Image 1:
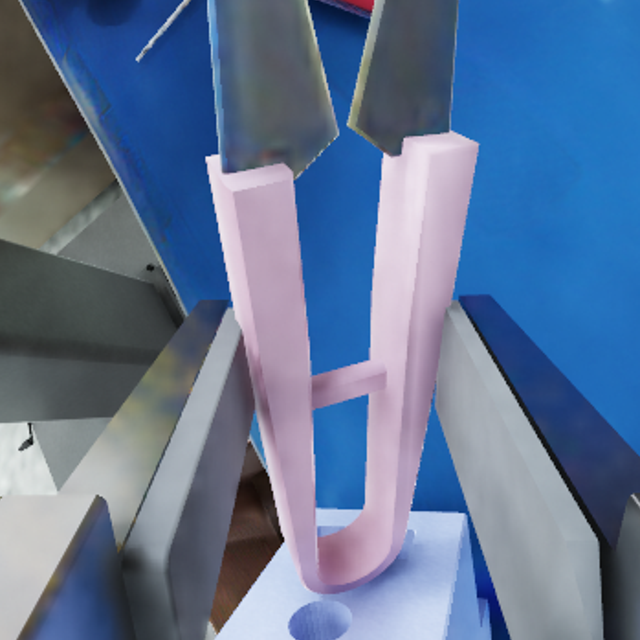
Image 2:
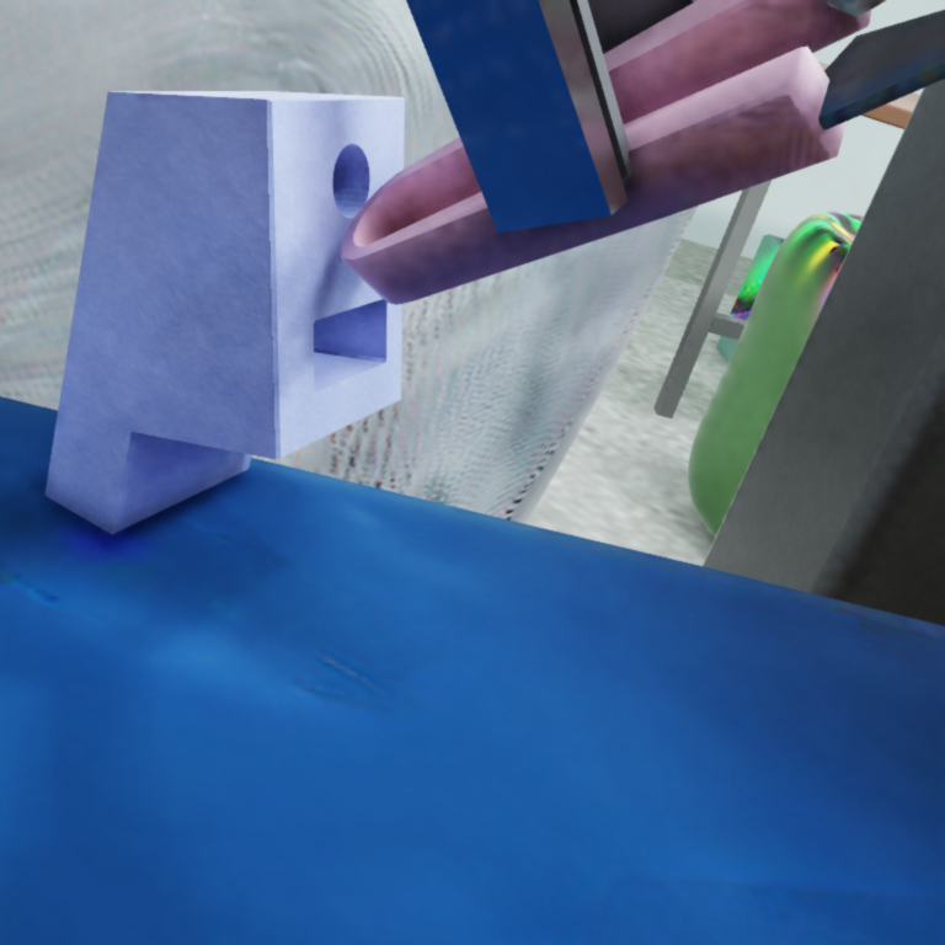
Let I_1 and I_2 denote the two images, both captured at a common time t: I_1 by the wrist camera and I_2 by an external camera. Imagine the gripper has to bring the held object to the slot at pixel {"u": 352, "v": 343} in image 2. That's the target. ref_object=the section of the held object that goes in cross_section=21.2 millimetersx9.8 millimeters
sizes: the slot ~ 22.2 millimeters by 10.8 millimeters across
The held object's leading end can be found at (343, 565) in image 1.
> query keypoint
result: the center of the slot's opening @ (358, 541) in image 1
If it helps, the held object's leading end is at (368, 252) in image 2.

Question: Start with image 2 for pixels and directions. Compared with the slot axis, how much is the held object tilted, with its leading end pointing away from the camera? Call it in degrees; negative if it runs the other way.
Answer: 21

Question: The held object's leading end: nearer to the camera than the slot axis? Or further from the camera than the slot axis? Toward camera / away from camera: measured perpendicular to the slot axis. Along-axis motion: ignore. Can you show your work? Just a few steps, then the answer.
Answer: Image 2: leading end at (368, 252), slot at (352, 343)
Image 1: leading end at (343, 565), slot at (358, 541)
Let g be the gap along the axis, d the offset away from image 2's camera, and s the offset downward in image 2
s ≈ -13.9 mm
In image 2 it looks 0.6 mm out along the axis: 0.87 g + 0.5 d + 0.02 s = 0.6
In image 1 it looks -3.5 mm across the axis (right is positive): -0.85 d + 0.53 s = -3.5
Solving: g = 3.6 mm, d = -4.5 mm
So: nearer

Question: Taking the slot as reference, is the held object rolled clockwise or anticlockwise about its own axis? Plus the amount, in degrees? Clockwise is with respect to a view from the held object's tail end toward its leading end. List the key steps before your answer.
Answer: Across its leading end, its midline runs from (345, 230) to (390, 273)
Matched to the slot, that would run from (357, 220) to (378, 283)
So it's rolled about 38° anticlockwise
So: anticlockwise, 38°

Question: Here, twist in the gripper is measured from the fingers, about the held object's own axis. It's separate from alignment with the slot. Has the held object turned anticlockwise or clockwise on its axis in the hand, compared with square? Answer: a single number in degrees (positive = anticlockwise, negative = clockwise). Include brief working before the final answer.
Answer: Across its leading end, its midline runs from (345, 230) to (390, 273)
Square in the fingers, that would run from (351, 223) to (384, 281)
So it's rolled about 22° anticlockwise
So: 22

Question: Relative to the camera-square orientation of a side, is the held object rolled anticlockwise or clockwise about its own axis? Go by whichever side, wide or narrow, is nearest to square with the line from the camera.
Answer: anticlockwise

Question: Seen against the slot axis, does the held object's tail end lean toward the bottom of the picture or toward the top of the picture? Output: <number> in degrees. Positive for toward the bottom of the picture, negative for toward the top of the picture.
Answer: -20

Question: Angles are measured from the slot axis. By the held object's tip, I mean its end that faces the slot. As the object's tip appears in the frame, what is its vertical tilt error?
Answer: Tip tilted down
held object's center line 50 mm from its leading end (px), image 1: (342, 348)
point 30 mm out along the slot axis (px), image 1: (338, 401)
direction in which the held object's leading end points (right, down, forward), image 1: [0.03, 0.83, 0.56]
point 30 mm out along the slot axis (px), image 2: (529, 368)
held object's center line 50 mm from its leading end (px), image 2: (633, 130)
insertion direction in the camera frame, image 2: [-0.90, -0.17, 0.39]
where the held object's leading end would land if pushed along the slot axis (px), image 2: (346, 250)
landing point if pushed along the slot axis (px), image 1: (345, 584)
